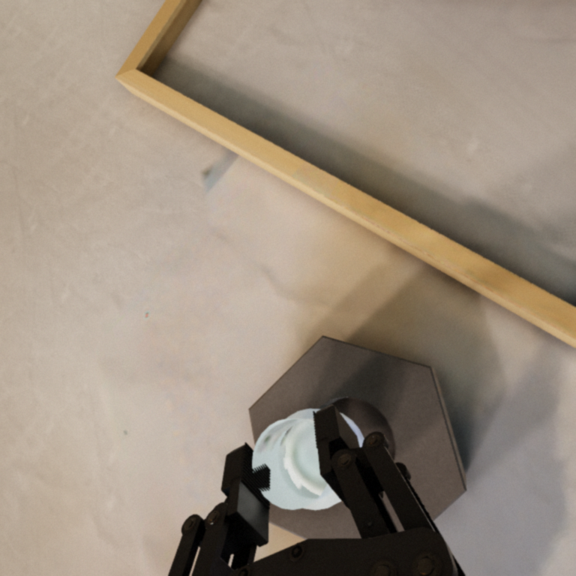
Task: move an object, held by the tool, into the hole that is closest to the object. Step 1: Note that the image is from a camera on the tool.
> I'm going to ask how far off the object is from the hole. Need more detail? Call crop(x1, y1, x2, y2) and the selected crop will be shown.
crop(230, 340, 460, 570)
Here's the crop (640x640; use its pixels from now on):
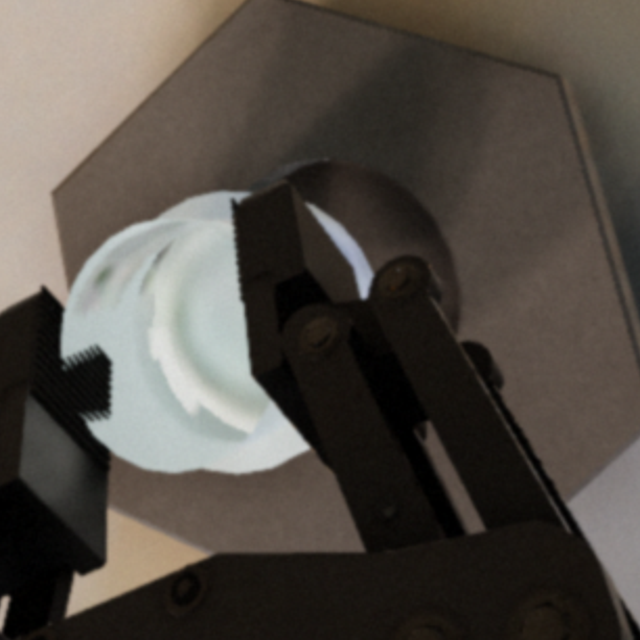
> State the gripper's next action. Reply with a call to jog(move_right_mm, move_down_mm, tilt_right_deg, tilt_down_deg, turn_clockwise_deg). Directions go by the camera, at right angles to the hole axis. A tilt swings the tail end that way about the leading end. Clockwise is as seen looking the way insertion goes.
jog(7.6, -2.9, 1, 2, 0)
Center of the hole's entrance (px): (327, 296)
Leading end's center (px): (268, 319)
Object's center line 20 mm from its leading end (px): (229, 330)
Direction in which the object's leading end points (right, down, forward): [0.35, 0.23, 0.91]
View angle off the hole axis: 14°
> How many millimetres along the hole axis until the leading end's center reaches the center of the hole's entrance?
Can't tell exactly from nearly end-on: about 1 to 25 mm. A look from the side would settle it.
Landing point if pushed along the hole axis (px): (281, 313)
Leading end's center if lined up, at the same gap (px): (315, 301)
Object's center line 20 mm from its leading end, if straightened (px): (232, 335)
